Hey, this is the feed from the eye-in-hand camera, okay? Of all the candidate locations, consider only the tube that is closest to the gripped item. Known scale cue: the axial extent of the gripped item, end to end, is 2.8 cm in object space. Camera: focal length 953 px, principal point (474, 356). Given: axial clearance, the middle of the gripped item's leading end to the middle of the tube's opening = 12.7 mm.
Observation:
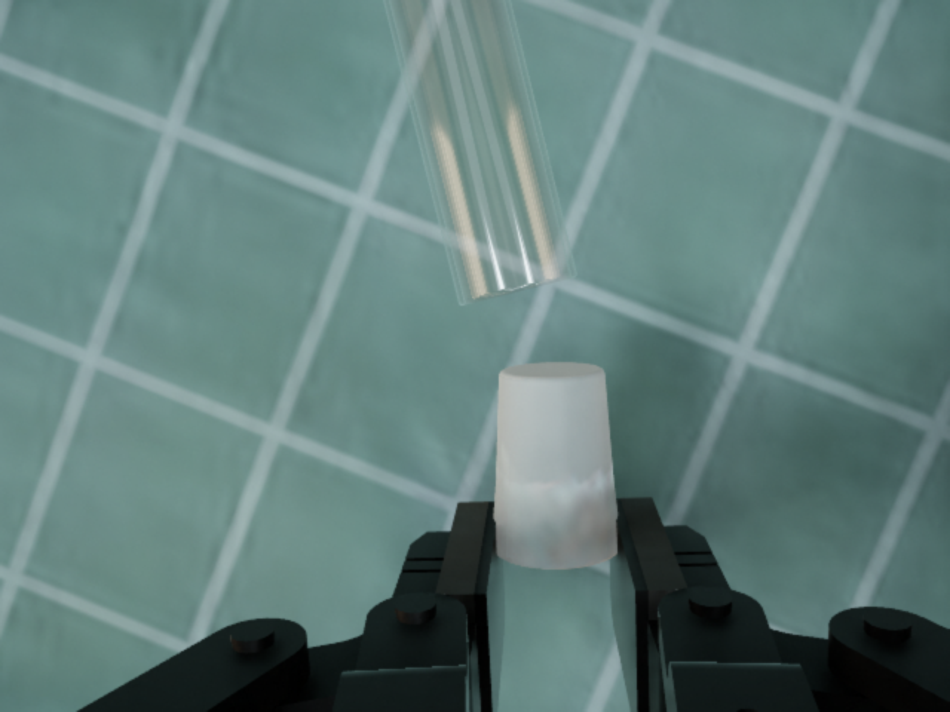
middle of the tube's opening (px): (518, 290)
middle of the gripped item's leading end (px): (551, 368)
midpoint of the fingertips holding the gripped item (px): (557, 573)
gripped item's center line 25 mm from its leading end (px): (555, 529)
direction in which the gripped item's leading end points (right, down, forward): [-0.04, -0.99, -0.13]
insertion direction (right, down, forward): [-0.24, -0.97, -0.05]
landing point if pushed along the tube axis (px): (531, 287)

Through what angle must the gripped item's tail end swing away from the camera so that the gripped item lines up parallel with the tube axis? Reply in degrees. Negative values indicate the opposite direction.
-4

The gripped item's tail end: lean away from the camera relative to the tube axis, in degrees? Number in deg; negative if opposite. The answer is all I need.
4

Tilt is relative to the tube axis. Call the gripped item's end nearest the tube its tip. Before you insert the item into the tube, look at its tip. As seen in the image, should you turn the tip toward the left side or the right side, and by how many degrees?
The left side, 12 degrees

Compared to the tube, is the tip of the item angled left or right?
Right.
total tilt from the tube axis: 13°
